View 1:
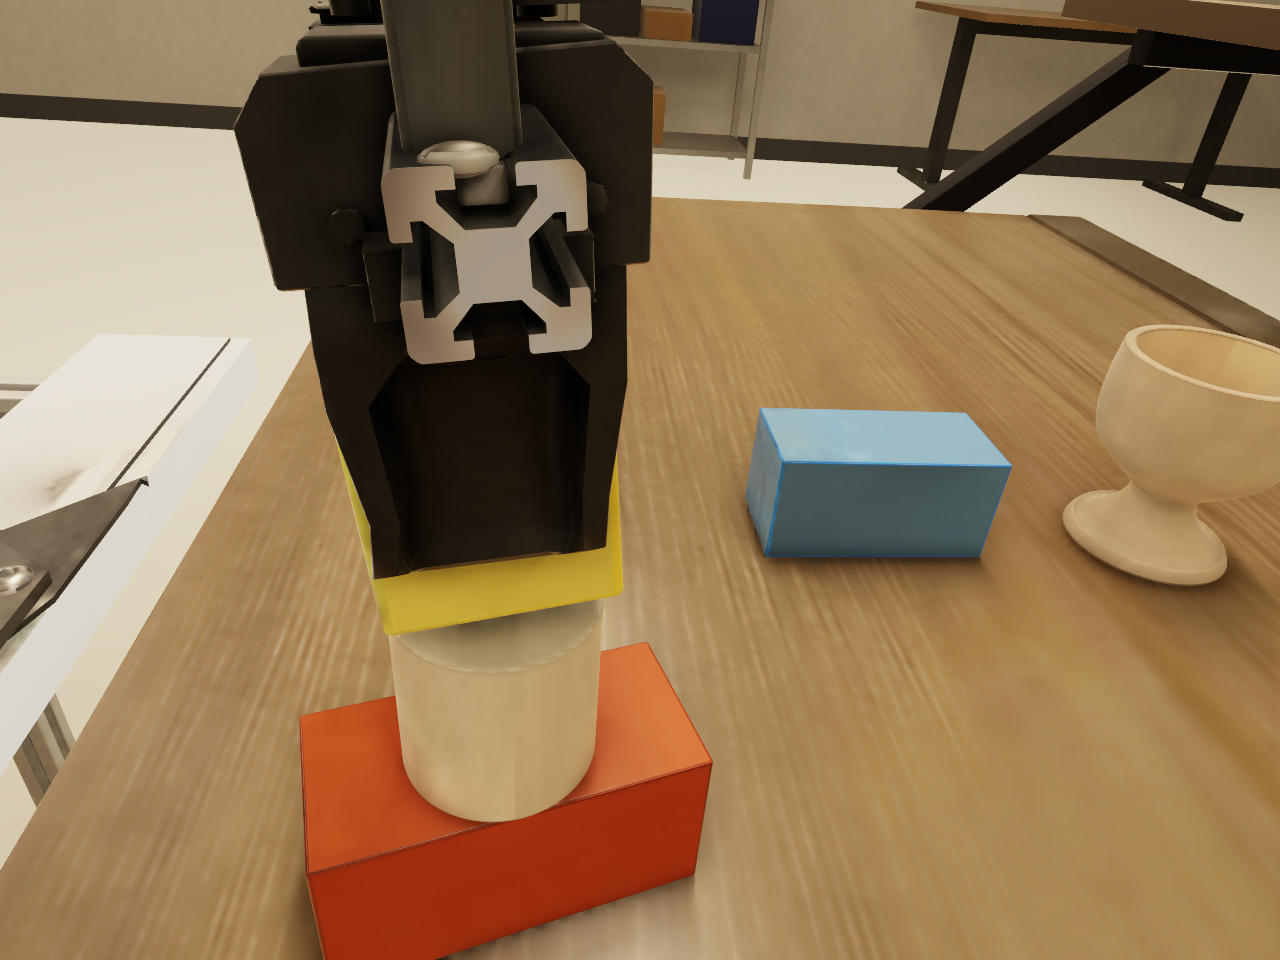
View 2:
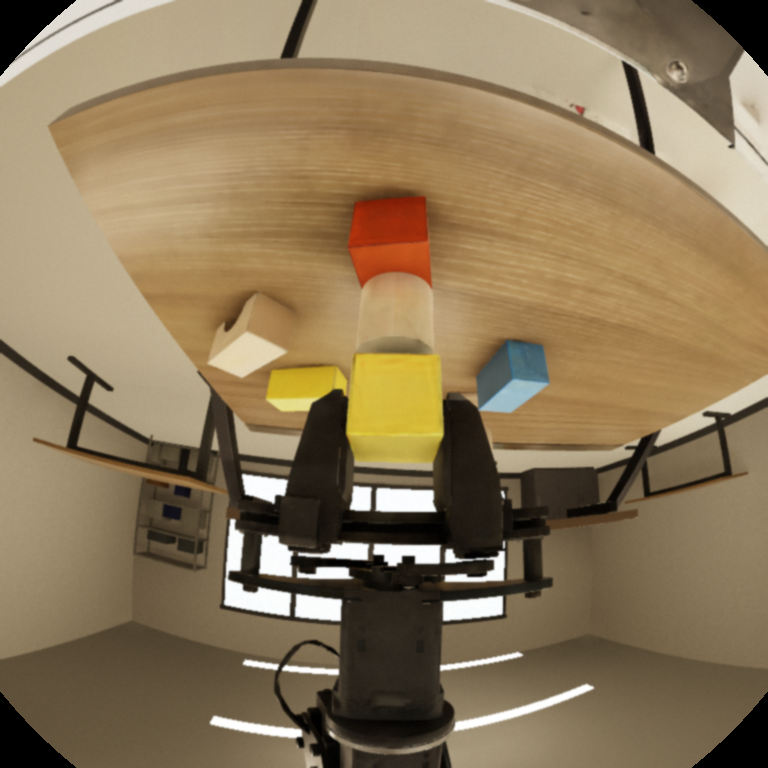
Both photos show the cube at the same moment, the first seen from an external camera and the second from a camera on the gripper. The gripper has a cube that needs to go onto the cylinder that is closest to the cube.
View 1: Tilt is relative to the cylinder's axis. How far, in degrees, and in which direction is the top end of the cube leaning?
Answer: 6° to the left

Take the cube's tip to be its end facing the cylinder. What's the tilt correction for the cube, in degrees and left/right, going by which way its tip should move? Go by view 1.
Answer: 6° left

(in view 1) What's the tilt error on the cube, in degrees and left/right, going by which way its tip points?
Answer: 6° right

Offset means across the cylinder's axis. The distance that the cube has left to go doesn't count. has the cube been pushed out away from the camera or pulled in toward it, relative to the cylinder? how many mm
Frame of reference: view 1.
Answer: pushed out away from the camera, 0.7 mm

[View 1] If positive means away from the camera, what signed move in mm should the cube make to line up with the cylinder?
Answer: -0.7 mm
